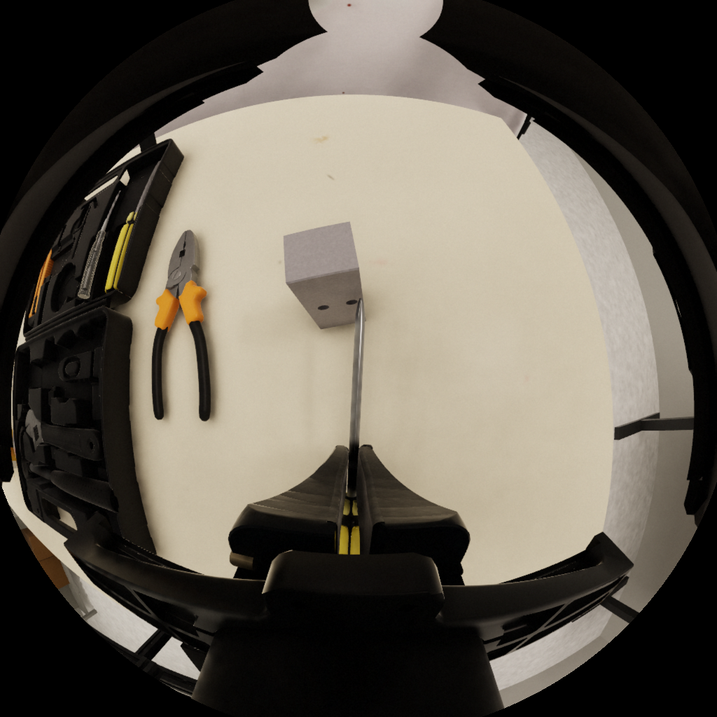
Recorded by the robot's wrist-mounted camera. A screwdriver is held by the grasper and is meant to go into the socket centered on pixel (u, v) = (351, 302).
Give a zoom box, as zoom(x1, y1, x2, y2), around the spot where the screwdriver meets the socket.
zoom(310, 270, 410, 370)
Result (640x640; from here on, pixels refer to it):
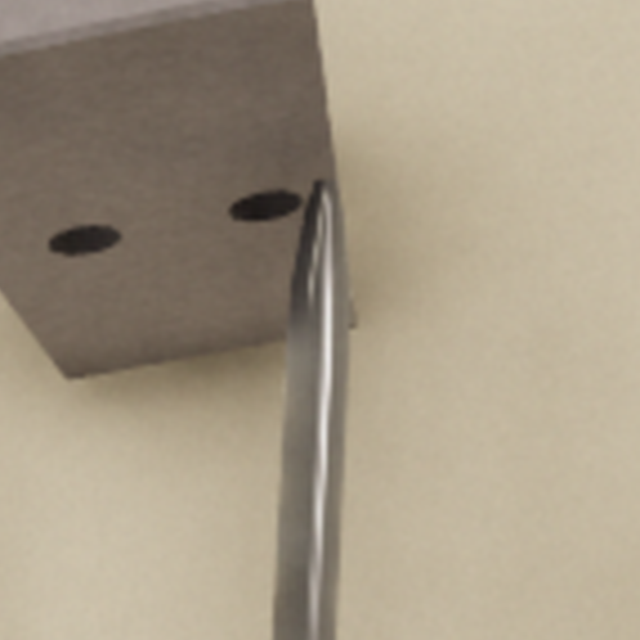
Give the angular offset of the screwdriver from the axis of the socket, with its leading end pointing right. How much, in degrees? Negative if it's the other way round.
12
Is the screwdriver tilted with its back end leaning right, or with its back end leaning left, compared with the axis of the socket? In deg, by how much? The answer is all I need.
left, 12°
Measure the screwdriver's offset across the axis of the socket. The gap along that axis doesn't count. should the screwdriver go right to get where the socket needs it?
no
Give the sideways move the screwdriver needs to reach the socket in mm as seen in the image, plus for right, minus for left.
-4.8 mm
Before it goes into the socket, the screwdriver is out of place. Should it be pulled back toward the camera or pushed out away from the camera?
Pushed out
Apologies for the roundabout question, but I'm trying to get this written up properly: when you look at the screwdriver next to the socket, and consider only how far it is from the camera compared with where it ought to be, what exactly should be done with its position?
Move it farther from the camera
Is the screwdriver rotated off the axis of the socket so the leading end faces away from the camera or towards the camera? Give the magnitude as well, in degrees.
towards, 6°
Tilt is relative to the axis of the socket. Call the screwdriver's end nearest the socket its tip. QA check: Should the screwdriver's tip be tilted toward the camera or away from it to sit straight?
The tip should be tilted 6° away from the camera.
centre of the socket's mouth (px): (265,206)
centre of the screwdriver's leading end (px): (325,182)
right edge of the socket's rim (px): (303,200)
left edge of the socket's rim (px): (228,213)
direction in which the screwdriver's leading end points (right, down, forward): [0.05, -1.00, 0.07]
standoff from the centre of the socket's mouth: 2.5 mm
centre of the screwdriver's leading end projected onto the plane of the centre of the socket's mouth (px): (320,151)
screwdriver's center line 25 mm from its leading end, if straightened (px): (385,515)
